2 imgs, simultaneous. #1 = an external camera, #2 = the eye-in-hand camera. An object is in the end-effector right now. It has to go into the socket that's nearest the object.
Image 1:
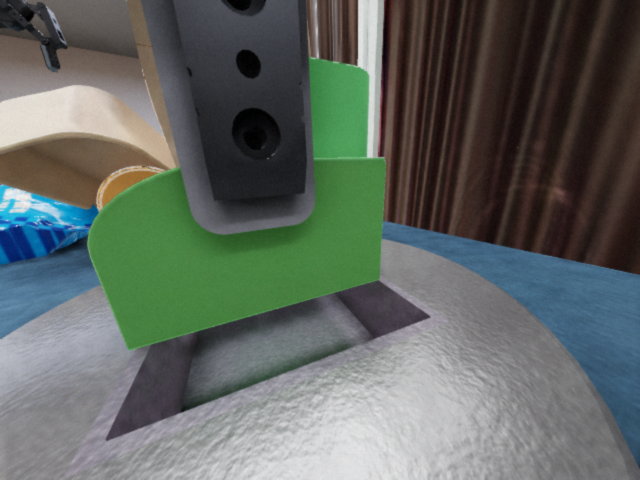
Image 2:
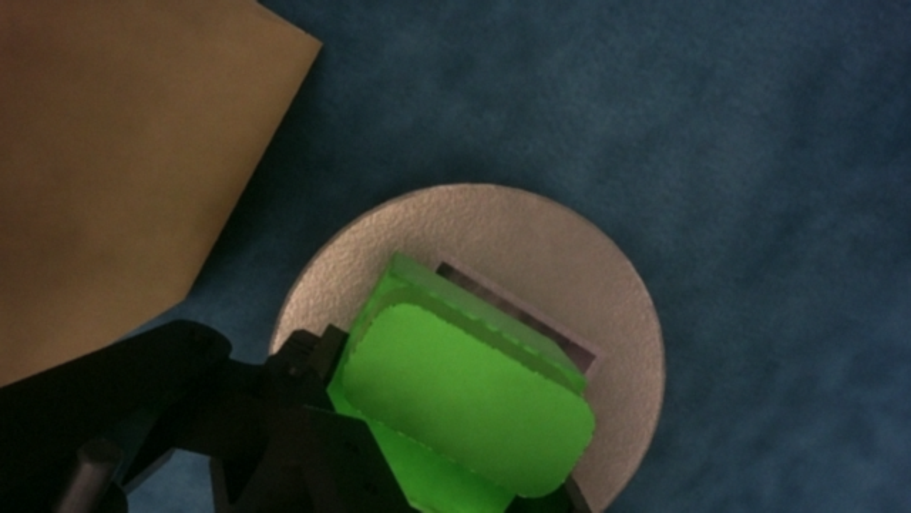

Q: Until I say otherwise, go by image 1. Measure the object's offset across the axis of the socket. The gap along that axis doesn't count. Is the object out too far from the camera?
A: Yes

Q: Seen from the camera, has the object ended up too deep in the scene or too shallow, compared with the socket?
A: Too deep

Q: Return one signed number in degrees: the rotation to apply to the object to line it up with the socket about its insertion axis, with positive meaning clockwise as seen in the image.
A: 2

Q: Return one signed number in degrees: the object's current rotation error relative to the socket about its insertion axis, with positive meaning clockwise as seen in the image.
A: -2

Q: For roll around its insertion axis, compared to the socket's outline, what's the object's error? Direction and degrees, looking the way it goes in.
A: Counterclockwise 2°

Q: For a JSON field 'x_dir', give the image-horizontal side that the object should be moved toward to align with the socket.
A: right

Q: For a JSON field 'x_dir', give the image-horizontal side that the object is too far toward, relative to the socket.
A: left
